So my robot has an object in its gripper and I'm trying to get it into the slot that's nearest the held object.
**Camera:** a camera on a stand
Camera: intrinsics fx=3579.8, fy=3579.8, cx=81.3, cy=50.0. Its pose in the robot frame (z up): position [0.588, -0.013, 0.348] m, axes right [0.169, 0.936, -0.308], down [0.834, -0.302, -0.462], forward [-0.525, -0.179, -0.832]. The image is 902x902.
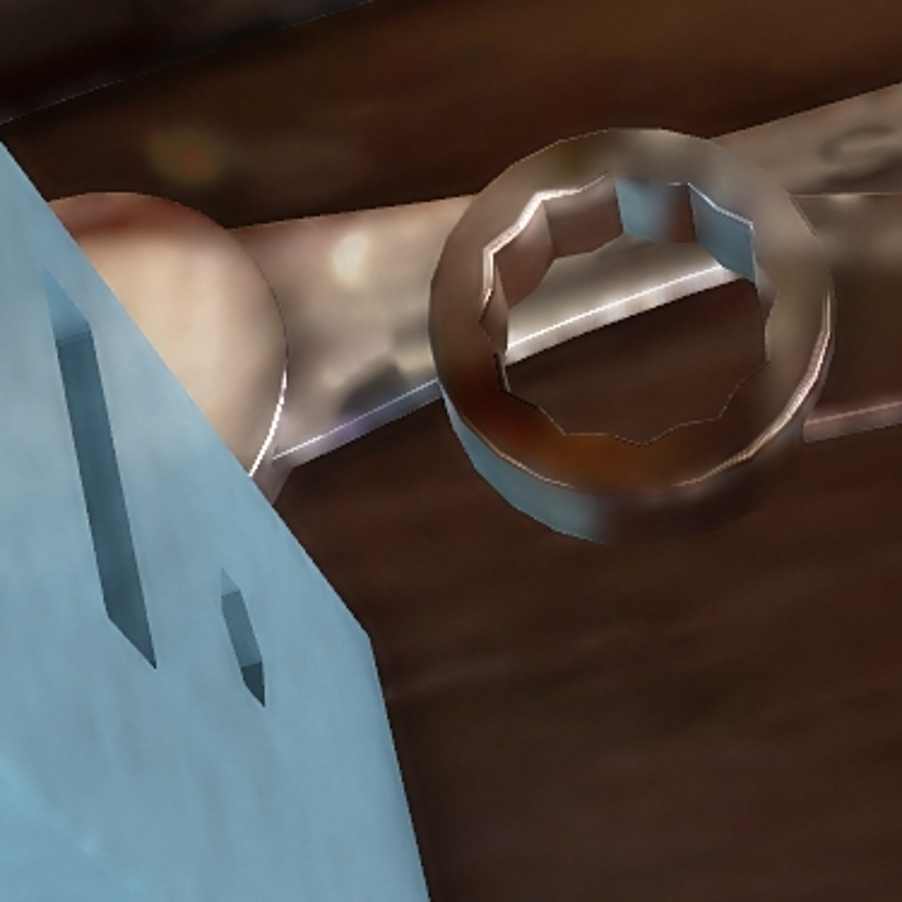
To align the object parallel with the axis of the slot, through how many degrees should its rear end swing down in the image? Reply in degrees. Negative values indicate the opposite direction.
-10

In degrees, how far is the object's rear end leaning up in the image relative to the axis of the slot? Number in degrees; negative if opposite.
-10

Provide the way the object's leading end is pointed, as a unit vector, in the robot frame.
[-0.15, -0.98, 0.10]

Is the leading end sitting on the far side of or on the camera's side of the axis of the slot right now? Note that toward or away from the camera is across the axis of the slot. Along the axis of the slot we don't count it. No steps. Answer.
Far side

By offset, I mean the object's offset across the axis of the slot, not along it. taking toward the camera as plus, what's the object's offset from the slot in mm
-1.6 mm

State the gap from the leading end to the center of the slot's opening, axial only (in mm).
26.8

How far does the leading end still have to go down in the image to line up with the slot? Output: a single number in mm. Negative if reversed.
0.4

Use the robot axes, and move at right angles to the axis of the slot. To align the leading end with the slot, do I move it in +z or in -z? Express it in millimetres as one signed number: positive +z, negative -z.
1.3

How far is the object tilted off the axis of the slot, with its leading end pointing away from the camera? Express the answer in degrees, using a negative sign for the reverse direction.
-1

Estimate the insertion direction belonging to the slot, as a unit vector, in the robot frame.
[0.00, -1.00, 0.00]

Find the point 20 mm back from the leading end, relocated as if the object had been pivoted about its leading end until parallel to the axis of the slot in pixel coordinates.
(691, 280)

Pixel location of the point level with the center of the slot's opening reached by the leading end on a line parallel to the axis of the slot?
(100, 457)

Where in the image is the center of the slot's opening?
(98, 463)

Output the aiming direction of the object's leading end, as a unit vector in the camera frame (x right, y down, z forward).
[-0.98, 0.13, 0.17]

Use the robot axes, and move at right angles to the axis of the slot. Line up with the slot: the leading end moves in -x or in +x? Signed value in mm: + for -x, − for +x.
-1.0

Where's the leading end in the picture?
(435, 357)

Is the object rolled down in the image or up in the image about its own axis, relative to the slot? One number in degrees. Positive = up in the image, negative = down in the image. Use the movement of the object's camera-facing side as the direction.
0

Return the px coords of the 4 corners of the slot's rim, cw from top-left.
(39, 258), (90, 325), (158, 672), (106, 616)
